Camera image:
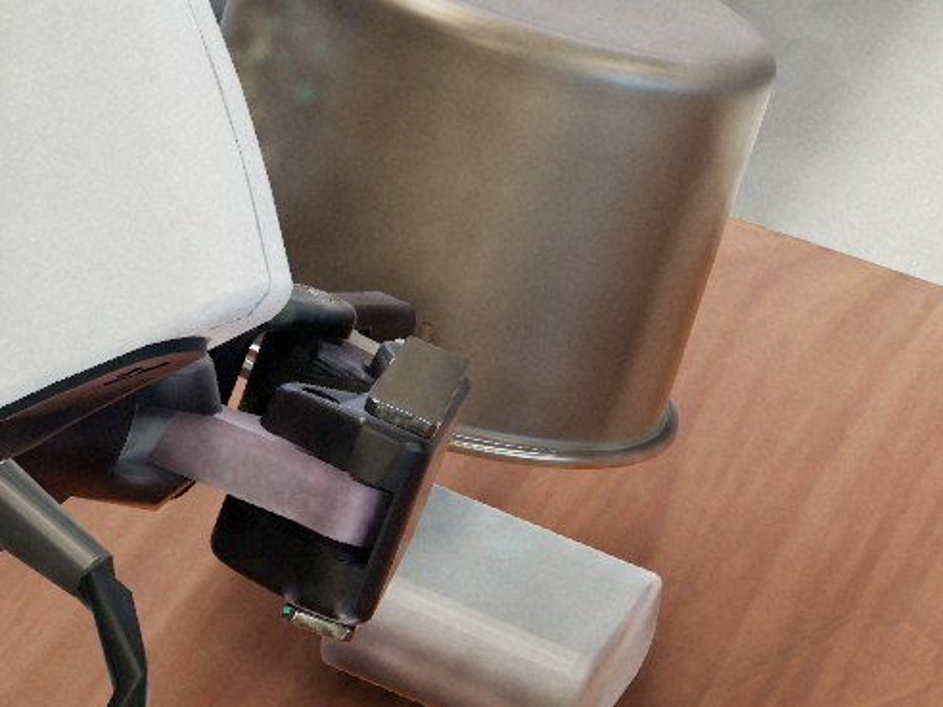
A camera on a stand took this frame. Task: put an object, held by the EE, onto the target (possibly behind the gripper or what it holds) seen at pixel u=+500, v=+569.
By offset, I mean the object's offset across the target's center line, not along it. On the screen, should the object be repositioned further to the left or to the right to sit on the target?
It should be repositioned further to the right.
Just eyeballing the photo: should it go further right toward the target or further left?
It should go further right.
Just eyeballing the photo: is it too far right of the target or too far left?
It's too far left.
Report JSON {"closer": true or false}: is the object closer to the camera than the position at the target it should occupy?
{"closer": false}
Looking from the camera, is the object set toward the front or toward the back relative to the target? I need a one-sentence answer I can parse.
It is set toward the back.
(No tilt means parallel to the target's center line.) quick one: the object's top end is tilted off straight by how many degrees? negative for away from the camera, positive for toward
-22°
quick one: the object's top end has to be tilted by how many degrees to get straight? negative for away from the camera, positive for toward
+22°
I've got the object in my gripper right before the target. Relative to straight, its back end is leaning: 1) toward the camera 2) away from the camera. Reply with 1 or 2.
2
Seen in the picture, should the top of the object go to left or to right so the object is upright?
left
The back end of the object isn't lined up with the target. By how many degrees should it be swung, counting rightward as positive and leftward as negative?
-10°
